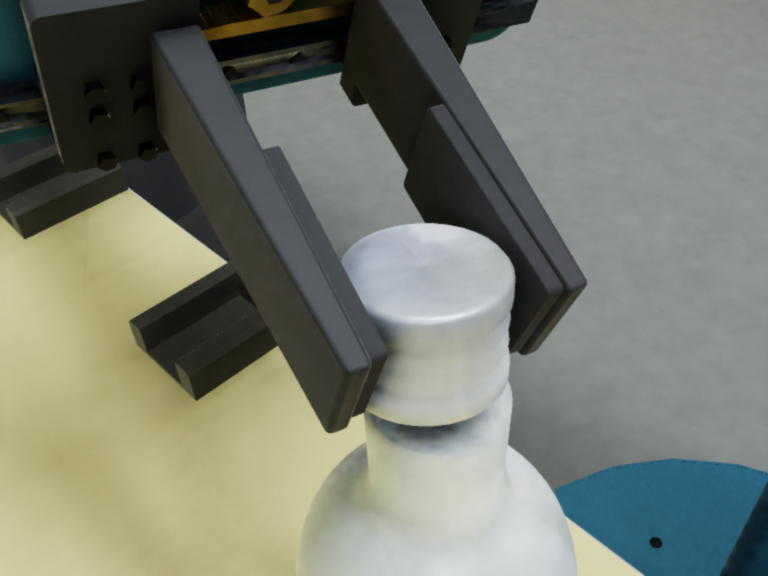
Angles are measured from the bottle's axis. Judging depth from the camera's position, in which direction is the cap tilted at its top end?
Away from the camera's position
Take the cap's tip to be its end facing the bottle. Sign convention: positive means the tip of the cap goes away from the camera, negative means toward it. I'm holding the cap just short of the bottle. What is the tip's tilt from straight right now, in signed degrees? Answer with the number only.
-8
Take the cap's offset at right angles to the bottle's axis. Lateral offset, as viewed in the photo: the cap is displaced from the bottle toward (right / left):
Left
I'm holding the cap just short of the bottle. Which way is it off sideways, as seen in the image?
Left.
